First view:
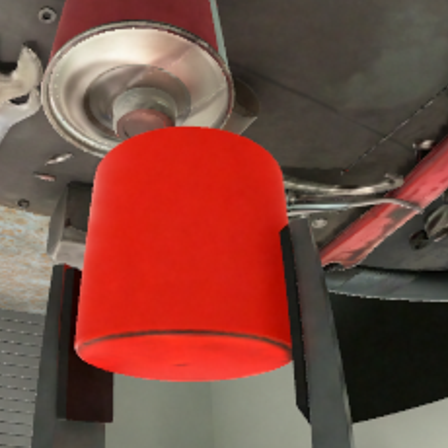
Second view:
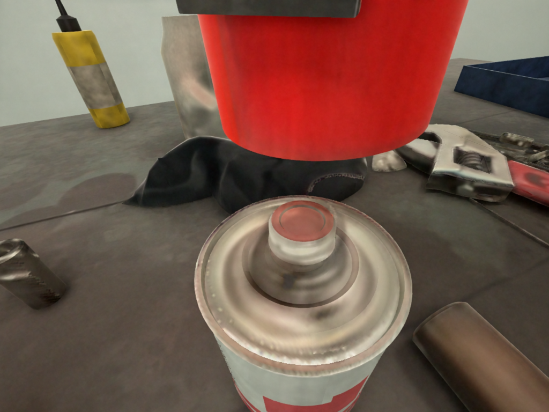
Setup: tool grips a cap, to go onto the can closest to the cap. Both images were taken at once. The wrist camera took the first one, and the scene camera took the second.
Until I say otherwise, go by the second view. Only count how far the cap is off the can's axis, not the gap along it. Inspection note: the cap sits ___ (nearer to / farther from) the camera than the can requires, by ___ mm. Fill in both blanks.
Farther from, 14.0 mm

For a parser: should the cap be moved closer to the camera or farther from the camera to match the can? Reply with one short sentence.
It should be moved closer to the camera.

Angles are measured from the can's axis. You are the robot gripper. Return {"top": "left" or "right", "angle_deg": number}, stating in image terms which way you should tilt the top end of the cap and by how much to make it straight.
{"top": "right", "angle_deg": 2}

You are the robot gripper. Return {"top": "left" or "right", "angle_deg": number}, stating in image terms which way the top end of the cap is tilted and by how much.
{"top": "left", "angle_deg": 2}

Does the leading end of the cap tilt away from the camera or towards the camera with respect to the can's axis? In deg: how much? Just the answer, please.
away, 2°

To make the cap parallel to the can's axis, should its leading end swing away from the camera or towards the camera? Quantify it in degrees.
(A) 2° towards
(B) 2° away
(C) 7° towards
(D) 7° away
A

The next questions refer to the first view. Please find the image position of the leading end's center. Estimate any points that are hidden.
(188,191)

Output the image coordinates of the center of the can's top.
(144,128)

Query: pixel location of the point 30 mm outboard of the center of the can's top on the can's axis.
(144,201)

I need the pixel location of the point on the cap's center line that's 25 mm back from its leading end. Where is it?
(188,267)

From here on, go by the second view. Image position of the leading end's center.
(319,110)

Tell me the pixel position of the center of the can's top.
(301,218)

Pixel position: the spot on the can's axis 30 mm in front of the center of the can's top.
(305,128)

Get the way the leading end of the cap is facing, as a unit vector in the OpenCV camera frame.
[0.09, 0.75, 0.65]

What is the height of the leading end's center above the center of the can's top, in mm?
29.9 mm

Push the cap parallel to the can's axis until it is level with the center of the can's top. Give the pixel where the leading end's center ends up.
(313,194)

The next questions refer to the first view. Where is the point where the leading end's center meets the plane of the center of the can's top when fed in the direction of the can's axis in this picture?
(184,118)

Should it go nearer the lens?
No

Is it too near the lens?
Yes
